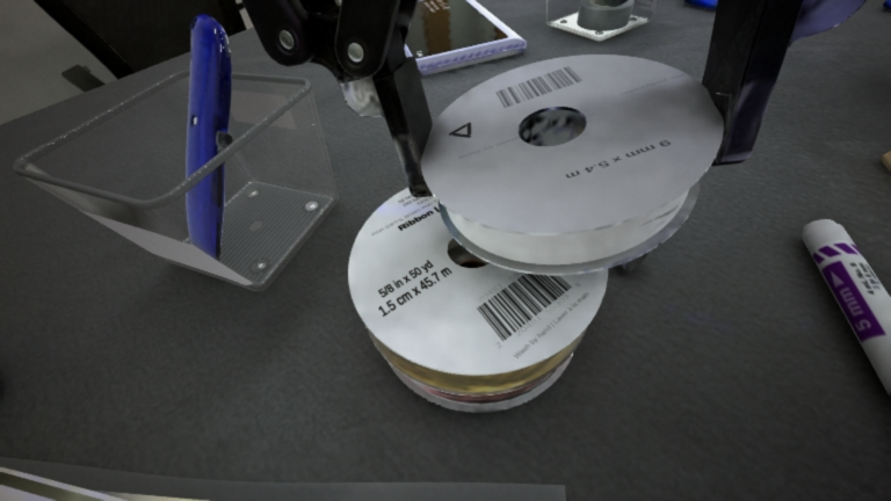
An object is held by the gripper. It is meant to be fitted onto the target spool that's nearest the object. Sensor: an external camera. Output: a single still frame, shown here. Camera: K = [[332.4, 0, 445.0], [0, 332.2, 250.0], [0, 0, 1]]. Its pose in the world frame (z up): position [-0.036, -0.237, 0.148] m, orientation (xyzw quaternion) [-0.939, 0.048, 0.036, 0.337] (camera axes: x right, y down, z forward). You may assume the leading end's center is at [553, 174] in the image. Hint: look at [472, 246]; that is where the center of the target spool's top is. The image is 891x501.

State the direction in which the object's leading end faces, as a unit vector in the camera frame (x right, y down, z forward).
[0.27, 0.59, 0.76]
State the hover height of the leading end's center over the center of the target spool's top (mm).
25.4 mm
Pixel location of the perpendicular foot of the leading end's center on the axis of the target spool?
[469, 197]
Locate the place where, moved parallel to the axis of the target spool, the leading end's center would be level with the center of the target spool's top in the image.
[543, 225]
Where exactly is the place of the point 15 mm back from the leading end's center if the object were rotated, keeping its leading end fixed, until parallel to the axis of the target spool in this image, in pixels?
[560, 134]
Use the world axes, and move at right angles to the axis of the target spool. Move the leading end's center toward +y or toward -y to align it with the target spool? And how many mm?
-y, 6.7 mm
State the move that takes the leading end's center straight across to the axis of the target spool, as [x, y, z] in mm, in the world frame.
[-29.6, -6.7, 0.0]
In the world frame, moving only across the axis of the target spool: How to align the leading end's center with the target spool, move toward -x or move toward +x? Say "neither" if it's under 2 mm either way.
-x
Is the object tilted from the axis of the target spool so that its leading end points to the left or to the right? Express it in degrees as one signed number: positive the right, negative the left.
+10
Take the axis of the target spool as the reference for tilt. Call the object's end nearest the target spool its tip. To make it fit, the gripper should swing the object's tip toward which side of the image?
Left
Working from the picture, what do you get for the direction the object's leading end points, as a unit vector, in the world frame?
[0.18, 0.01, -0.98]
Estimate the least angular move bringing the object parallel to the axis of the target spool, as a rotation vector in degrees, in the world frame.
[0, 10, 0]
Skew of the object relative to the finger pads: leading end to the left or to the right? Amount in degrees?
0°
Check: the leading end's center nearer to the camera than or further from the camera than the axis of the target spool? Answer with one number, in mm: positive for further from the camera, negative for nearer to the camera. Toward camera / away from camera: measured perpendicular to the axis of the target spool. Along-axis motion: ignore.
+13.5
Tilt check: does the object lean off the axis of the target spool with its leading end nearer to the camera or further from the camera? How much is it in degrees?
Further, 3°
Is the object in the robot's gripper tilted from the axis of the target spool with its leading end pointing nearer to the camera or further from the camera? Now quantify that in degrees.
Further, 3°
